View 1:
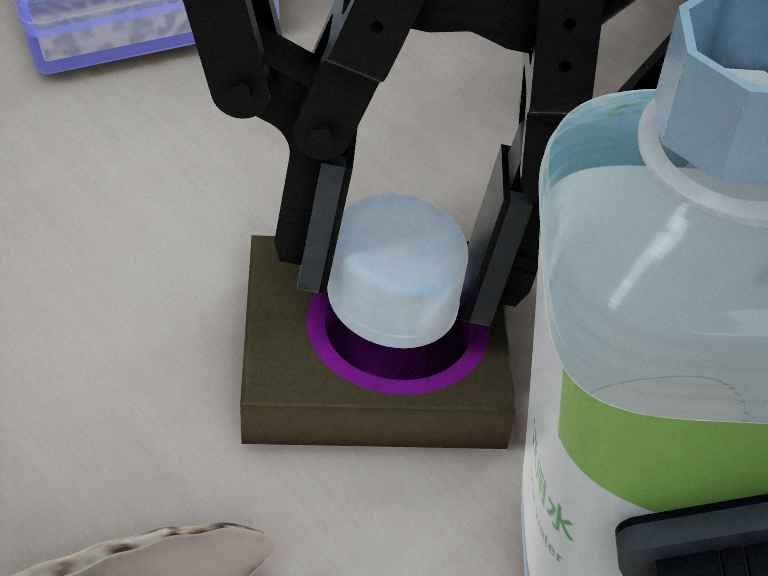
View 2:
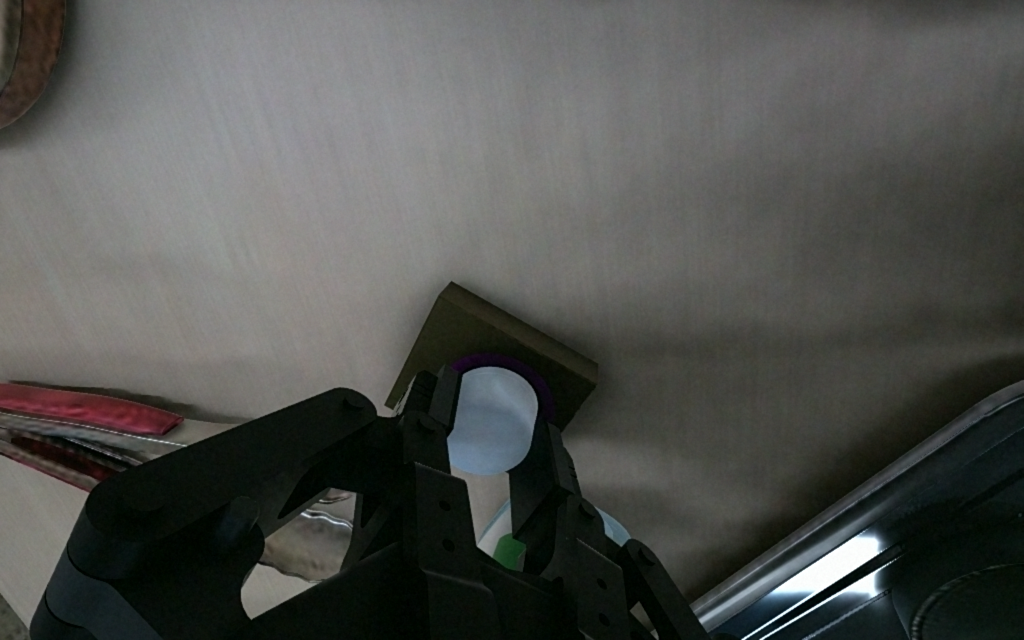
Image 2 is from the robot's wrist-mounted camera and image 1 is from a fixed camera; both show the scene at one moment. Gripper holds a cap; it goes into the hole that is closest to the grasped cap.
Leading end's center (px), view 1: (392, 295)
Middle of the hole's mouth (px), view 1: (398, 322)
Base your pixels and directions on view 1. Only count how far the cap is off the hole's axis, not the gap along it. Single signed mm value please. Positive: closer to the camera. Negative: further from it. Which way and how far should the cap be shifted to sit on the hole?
3.6
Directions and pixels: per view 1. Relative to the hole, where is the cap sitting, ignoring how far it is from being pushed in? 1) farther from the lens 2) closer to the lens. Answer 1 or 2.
1
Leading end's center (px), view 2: (492, 404)
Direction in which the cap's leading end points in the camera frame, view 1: [-0.20, 0.64, 0.74]
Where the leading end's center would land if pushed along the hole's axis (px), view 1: (391, 310)
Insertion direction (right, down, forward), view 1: [-0.06, 0.66, 0.75]
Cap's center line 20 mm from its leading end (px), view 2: (486, 442)
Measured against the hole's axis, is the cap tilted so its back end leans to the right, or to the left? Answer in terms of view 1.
Right
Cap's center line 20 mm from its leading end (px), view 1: (410, 240)
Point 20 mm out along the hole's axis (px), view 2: (482, 438)
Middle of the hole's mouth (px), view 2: (494, 406)
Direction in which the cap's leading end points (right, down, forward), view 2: [0.06, -0.46, 0.89]
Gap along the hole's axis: 5.3 mm
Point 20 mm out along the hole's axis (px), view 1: (404, 266)
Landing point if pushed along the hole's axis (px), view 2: (495, 396)
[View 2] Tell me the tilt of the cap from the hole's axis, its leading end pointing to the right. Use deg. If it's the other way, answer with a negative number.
-8
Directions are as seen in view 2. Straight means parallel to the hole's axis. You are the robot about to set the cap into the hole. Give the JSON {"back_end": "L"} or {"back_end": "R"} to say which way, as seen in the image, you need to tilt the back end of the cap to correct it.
{"back_end": "L"}
